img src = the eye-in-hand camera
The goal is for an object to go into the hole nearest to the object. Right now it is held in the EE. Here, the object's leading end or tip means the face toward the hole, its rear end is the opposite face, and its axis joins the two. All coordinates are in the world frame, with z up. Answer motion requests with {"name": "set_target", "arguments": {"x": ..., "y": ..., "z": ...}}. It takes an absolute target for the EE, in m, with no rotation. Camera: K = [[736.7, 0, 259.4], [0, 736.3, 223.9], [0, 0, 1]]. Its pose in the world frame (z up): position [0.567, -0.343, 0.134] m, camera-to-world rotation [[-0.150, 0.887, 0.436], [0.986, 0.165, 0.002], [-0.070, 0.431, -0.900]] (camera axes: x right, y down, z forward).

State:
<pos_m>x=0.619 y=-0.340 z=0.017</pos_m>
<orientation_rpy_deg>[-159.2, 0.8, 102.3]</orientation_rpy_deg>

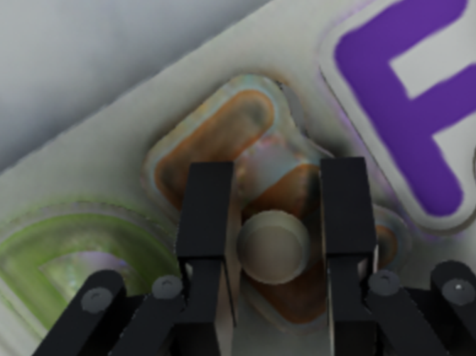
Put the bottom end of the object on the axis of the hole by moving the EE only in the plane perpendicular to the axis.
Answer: {"name": "set_target", "arguments": {"x": 0.622, "y": -0.340, "z": 0.017}}

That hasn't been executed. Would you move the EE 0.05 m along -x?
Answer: {"name": "set_target", "arguments": {"x": 0.569, "y": -0.340, "z": 0.017}}
